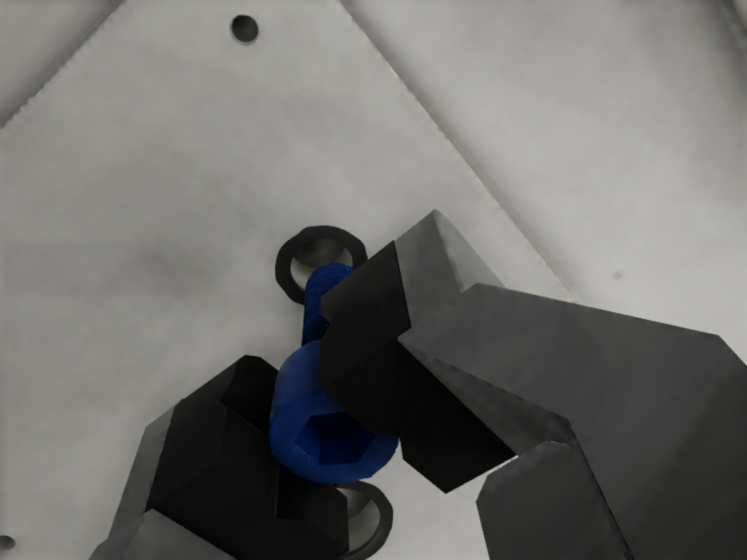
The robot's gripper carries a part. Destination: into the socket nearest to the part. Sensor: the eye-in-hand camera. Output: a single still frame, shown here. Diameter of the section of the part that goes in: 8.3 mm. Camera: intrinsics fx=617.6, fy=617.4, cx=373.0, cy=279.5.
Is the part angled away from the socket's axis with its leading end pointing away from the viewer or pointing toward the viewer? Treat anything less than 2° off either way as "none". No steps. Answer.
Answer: toward
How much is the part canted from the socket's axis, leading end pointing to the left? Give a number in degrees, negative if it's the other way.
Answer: -7
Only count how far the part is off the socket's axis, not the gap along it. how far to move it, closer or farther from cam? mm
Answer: closer, 2 mm
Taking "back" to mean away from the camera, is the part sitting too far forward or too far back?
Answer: too far back
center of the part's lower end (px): (336, 287)
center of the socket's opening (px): (322, 268)
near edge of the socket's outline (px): (316, 239)
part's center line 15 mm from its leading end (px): (334, 354)
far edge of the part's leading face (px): (341, 312)
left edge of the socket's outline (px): (290, 274)
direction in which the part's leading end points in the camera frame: [-0.04, -0.50, 0.86]
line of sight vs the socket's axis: 25°
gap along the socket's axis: 3 mm
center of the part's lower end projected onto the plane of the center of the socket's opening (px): (333, 277)
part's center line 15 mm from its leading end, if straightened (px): (349, 344)
